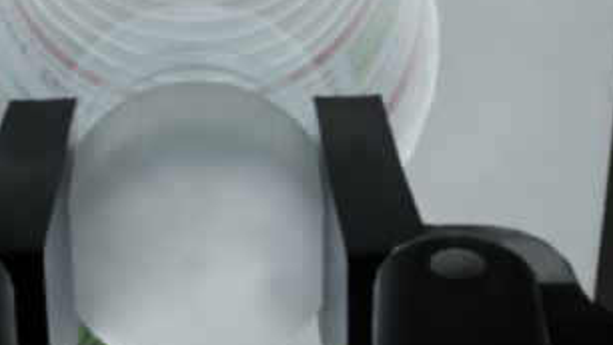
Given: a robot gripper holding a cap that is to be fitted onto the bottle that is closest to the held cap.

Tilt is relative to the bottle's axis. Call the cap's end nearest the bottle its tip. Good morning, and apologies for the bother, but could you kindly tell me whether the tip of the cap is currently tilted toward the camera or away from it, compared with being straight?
Away
